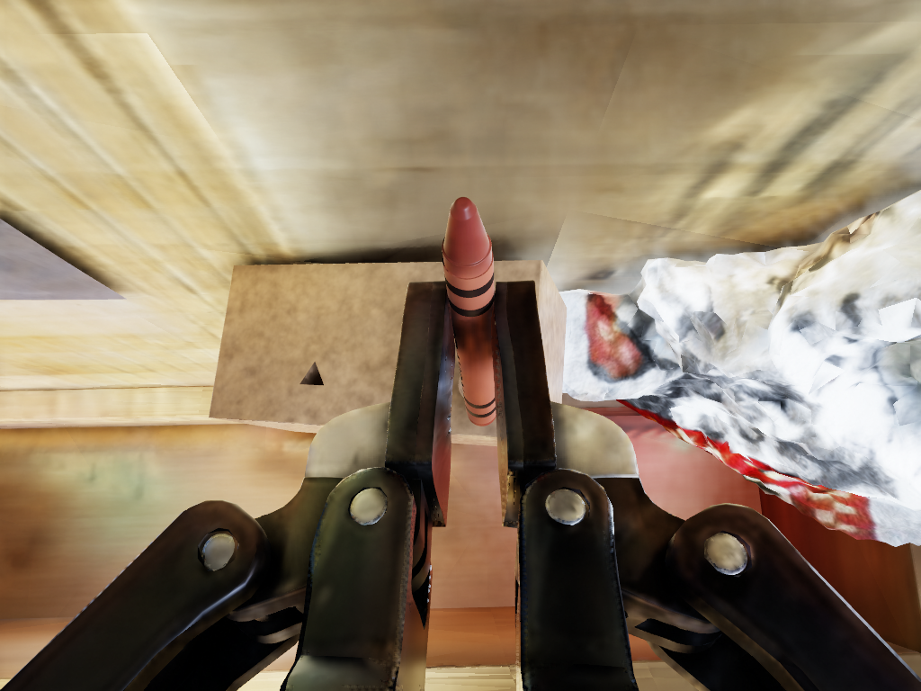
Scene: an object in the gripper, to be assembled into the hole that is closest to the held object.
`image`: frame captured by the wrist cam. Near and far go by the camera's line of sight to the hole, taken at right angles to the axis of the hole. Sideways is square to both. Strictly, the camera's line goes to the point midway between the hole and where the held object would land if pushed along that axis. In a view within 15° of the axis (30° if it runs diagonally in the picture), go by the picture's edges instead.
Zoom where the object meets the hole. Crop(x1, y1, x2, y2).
crop(380, 350, 530, 500)
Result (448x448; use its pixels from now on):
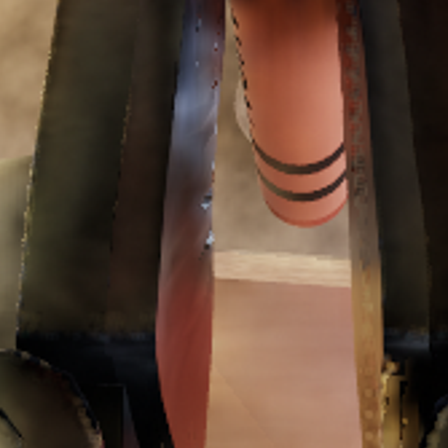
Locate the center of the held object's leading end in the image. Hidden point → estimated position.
(305, 188)
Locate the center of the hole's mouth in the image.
(284, 101)
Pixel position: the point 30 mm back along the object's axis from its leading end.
(293, 50)
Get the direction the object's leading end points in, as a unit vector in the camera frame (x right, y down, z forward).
[0.06, 0.43, 0.90]
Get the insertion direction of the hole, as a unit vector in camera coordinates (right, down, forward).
[0.29, 0.21, 0.93]
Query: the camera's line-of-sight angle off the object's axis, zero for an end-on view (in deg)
19°
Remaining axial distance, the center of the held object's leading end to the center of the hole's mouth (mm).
3.5 mm
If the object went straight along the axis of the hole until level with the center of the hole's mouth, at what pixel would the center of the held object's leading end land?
(316, 192)
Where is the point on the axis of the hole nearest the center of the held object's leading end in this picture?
(273, 95)
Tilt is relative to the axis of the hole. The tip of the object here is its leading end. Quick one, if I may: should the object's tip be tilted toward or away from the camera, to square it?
Toward
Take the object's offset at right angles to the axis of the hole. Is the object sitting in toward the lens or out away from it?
in
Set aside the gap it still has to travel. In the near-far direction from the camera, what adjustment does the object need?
Move it farther from the camera.
